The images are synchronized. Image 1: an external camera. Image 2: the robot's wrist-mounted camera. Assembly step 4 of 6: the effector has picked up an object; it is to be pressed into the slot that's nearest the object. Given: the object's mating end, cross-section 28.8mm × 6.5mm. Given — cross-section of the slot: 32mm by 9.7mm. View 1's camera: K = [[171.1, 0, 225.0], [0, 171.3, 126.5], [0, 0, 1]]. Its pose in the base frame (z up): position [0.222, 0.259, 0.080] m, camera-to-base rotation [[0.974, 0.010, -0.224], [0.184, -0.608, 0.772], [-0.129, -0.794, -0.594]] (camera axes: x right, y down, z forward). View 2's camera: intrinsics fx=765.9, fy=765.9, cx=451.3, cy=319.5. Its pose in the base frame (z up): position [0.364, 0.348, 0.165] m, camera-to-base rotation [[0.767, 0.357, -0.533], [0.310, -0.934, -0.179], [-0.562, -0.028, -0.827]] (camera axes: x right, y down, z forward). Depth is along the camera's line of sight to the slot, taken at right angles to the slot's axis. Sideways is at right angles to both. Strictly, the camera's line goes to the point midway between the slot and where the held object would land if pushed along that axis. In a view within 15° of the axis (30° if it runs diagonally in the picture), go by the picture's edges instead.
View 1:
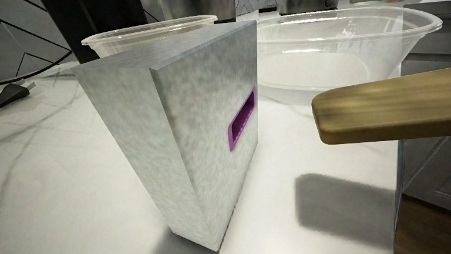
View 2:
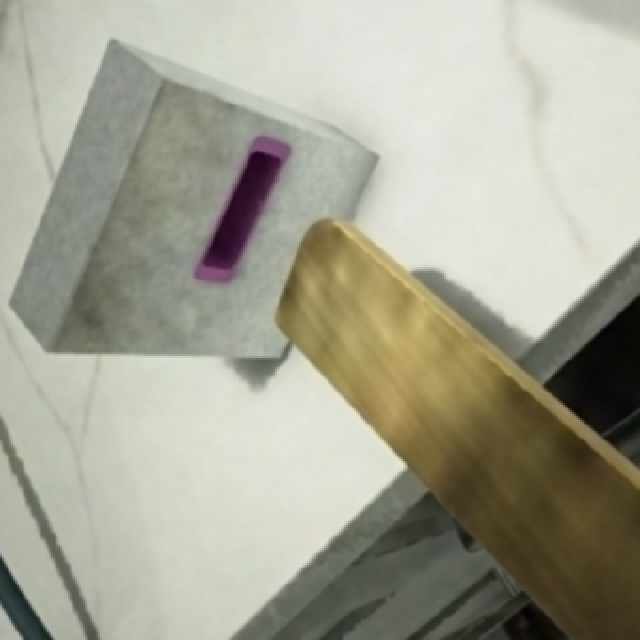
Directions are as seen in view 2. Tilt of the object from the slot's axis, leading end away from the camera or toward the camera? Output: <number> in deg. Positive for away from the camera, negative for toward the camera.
15
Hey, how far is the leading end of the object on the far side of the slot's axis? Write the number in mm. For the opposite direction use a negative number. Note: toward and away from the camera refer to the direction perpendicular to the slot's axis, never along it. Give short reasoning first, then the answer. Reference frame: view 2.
View 2: leading end at [302, 263], slot at [242, 212]
View 1: leading end at [312, 115], slot at [244, 114]
Let g be the gap along the axis, d the offset away from view 2's camera, and s the offset downward in view 2
s ≈ 0.0 mm
In view 2 it looks 17.1 mm out along the axis: 0.7 g + 0.72 d = 17.1
In view 1 it looks -2.3 mm across the axis (down is positive): 0.98 d + 0.2 s = -2.3
Solving: g = 26.8 mm, d = -2.3 mm
So: -2.3
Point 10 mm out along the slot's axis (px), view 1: [267, 116]
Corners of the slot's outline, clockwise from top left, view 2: [253, 149], [283, 159], [231, 270], [200, 266]
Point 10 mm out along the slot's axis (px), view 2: [265, 231]
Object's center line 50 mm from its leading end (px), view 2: [416, 378]
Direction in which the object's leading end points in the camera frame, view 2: [-0.55, -0.47, 0.69]
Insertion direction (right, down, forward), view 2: [-0.69, -0.53, 0.49]
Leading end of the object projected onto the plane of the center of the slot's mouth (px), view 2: [236, 208]
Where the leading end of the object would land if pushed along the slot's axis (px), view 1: [244, 109]
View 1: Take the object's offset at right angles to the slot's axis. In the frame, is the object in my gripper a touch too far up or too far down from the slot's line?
up
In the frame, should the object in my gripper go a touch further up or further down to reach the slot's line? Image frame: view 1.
down
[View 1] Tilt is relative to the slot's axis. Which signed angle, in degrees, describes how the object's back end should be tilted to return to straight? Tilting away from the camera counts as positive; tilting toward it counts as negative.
+6°
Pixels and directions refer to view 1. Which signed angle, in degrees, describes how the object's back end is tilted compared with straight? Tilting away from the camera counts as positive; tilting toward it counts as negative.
-6°
